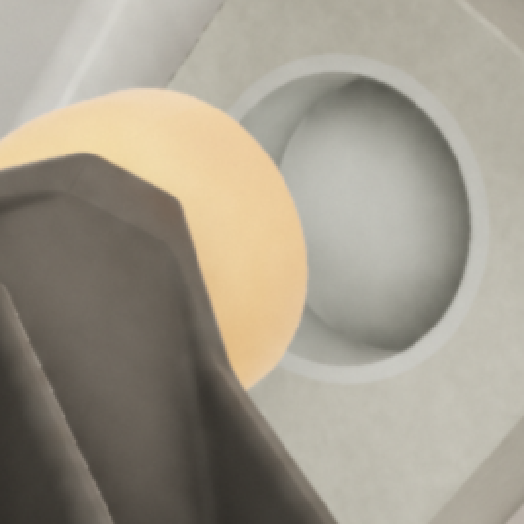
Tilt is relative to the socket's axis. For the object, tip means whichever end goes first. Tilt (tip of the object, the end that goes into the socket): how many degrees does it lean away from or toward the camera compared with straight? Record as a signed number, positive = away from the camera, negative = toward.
4°
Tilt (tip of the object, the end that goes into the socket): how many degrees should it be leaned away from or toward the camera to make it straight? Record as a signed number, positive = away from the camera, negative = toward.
-4°
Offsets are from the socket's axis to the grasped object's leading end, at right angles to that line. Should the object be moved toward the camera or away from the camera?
toward the camera
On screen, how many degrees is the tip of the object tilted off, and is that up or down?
11°, up
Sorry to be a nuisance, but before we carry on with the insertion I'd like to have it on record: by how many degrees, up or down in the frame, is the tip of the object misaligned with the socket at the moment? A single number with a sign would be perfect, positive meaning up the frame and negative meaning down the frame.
+11°
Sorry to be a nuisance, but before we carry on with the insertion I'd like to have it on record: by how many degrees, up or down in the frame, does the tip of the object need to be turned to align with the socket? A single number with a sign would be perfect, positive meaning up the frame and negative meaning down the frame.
-11°
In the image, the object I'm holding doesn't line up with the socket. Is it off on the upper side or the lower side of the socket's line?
lower
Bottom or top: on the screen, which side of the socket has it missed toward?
bottom
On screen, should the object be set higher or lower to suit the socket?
higher
